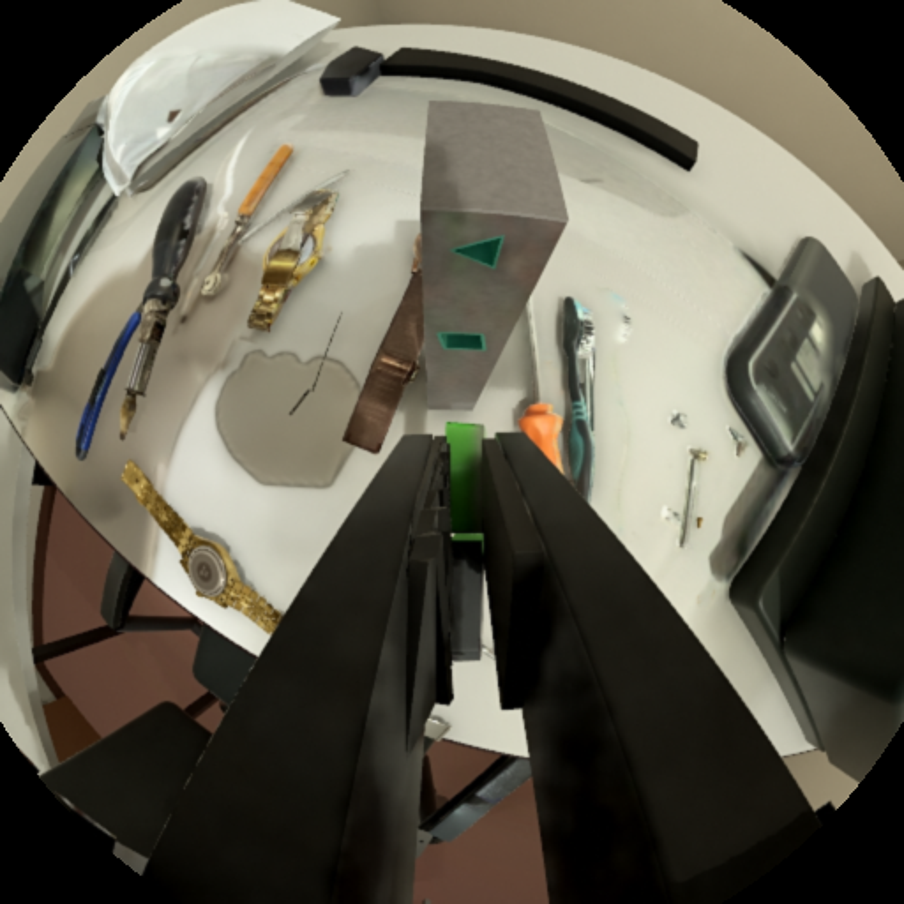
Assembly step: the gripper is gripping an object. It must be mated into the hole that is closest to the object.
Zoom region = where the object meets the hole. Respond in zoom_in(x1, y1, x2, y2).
zoom_in(280, 220, 640, 580)
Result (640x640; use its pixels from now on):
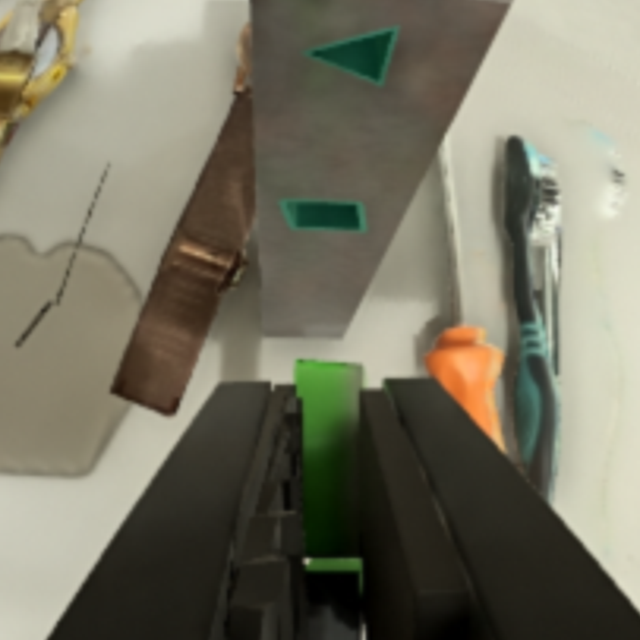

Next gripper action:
Tilt the object's back end 7° to the far side, pivoting on its leading end. Move the object 1 mm left and 7 mm to the far side. Then guide it straight in.

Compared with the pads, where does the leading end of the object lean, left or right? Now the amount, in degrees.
right, 2°
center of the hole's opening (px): (325, 216)
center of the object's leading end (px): (332, 364)
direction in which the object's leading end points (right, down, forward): [0.01, -0.98, 0.22]
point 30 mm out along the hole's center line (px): (326, 413)
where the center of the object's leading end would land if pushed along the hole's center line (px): (331, 197)
